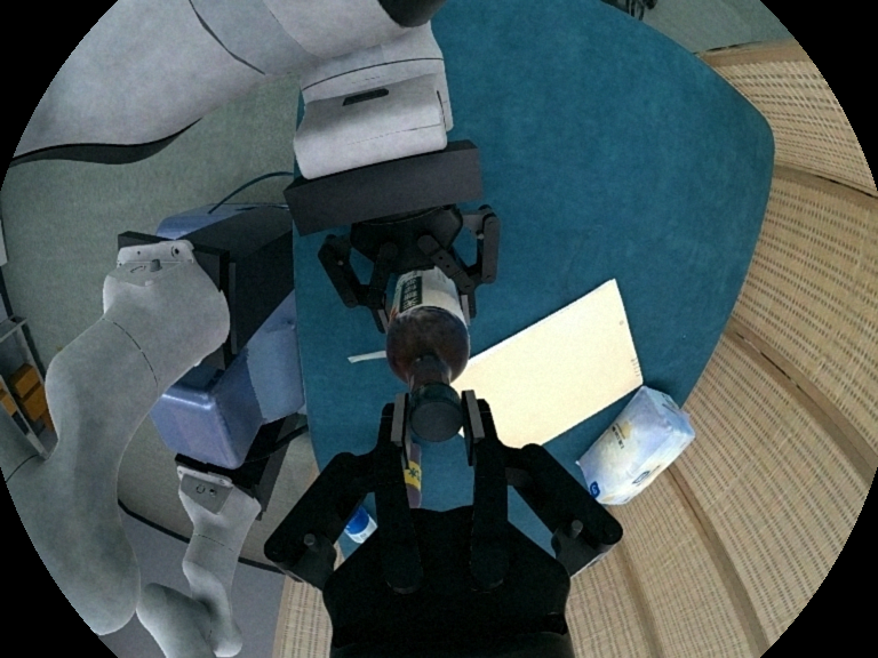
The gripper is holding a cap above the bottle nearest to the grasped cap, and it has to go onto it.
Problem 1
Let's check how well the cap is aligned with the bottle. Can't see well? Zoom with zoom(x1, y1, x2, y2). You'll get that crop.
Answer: zoom(370, 330, 490, 450)
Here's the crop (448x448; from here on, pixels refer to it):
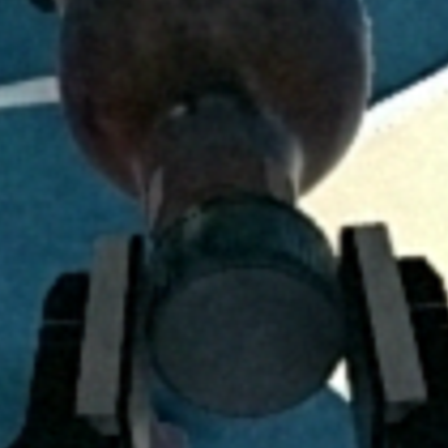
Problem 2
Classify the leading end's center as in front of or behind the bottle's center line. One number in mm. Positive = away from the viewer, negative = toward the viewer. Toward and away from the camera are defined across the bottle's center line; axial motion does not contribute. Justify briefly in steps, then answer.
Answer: Leading end at [242, 275], bottle at [219, 231]
Gap along the axis ≈ 15.3 mm
Pushed straight on, it lands at [238, 213]
Its miss has a component of 17.2 px toward the viewer
Scale that way ≈ 4.55 px/mm
Offset = 17.2 / 4.55 = 3.8 mm
So: -3.8
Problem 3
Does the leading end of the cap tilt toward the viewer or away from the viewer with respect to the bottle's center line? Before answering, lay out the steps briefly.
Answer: If it were straight, the cap would be seen about 43° from end-on
It's seen about 32° from end-on
Its back end leans 43 - 32 = 11° toward the viewer, so its leading end points away from the viewer
So: Away
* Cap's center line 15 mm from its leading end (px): [246, 329]
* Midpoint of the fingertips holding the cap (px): [245, 304]
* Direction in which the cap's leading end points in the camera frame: [-0.05, -0.32, 0.95]
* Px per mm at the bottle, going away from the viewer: 4.5
